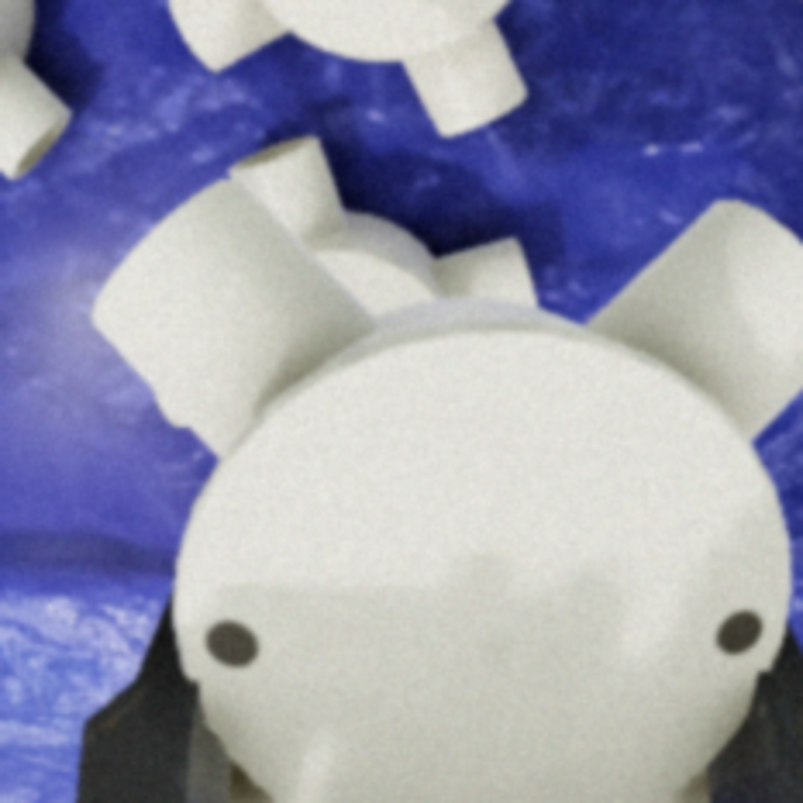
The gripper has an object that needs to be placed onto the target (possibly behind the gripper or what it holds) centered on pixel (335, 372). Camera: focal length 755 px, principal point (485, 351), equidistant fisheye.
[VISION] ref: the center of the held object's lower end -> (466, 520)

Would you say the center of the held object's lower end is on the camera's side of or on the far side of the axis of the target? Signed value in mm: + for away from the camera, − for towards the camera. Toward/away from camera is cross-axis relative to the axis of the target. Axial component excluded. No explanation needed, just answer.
-21.5
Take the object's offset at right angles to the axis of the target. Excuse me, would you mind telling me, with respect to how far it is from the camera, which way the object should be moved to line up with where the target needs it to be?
Farther from the camera
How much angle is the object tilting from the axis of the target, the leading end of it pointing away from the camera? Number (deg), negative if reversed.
18
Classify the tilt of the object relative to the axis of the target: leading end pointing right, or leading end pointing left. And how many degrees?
2 deg right
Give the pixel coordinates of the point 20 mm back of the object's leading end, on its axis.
(480, 581)
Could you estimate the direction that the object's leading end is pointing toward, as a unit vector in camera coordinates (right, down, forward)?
[-0.10, -0.16, 0.98]
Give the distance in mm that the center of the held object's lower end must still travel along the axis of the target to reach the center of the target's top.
85.2 mm
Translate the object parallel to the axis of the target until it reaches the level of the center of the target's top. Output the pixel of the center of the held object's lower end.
(432, 294)
